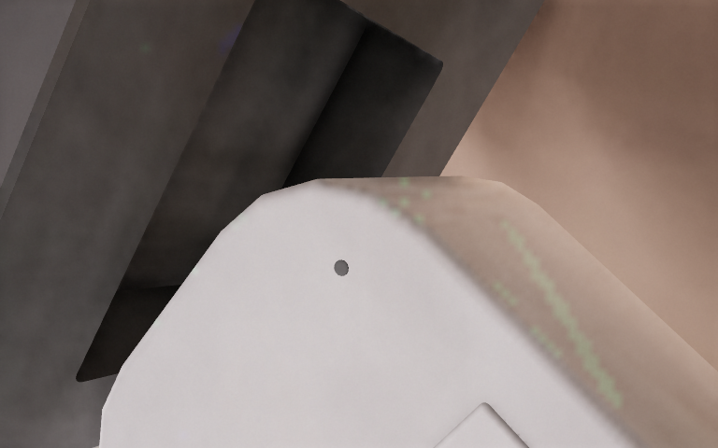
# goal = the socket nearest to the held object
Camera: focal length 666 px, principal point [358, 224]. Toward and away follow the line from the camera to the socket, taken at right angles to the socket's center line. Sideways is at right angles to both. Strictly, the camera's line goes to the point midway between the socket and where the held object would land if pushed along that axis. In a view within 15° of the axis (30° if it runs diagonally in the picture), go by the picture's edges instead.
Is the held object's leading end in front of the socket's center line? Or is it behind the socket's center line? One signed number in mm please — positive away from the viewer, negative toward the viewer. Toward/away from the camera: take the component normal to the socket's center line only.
-1
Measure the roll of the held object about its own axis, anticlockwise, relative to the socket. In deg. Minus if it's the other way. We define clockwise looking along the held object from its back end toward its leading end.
2.5
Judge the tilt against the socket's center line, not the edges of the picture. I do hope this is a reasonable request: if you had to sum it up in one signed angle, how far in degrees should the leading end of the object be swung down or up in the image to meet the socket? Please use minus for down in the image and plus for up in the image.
-8.8°
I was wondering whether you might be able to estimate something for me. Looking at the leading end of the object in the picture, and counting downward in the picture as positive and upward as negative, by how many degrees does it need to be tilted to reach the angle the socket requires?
+8.8°
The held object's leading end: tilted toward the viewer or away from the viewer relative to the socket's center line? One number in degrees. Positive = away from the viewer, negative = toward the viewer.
-8.1
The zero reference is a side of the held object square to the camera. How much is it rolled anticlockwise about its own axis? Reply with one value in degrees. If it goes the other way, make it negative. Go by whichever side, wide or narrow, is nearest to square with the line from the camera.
30.2
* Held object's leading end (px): [282, 273]
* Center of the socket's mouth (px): [286, 200]
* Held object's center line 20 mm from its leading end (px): [356, 356]
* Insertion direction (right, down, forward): [-0.73, -0.54, 0.40]
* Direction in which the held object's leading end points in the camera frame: [-0.66, -0.69, 0.28]
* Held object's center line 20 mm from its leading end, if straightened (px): [364, 341]
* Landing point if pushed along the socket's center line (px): [247, 244]
